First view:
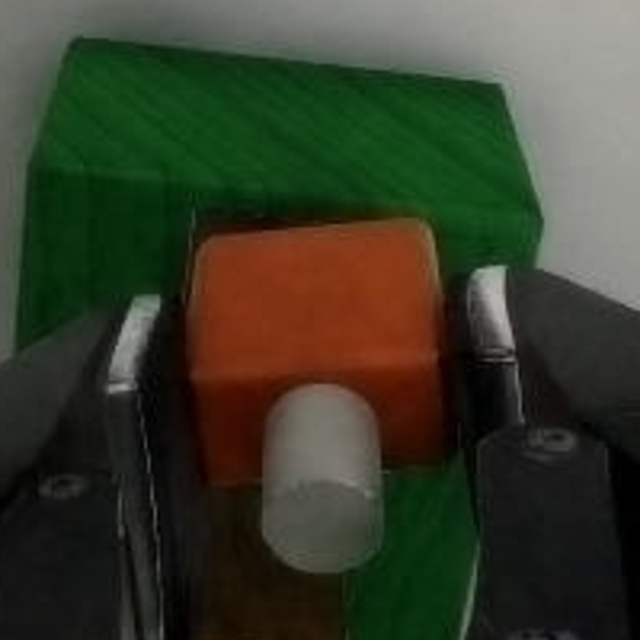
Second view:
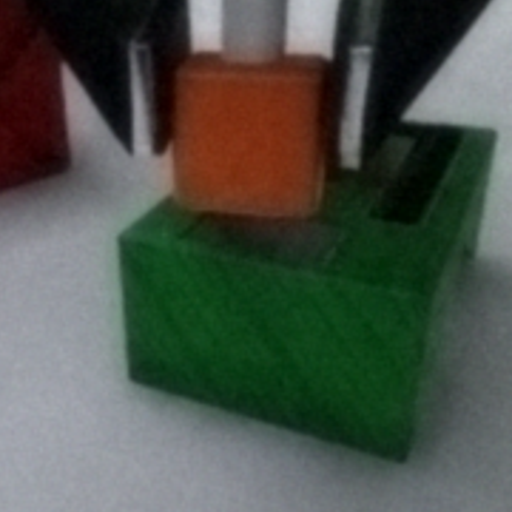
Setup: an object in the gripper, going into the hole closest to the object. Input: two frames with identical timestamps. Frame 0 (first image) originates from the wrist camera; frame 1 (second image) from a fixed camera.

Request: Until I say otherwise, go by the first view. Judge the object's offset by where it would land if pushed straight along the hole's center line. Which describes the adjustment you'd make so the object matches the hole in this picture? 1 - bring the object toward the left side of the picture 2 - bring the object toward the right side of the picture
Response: 1
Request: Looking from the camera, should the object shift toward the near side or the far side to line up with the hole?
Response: Far side
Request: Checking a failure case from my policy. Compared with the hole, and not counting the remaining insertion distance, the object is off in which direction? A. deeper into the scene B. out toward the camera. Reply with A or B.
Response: B
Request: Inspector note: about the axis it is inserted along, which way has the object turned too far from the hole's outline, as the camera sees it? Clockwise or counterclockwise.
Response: counterclockwise
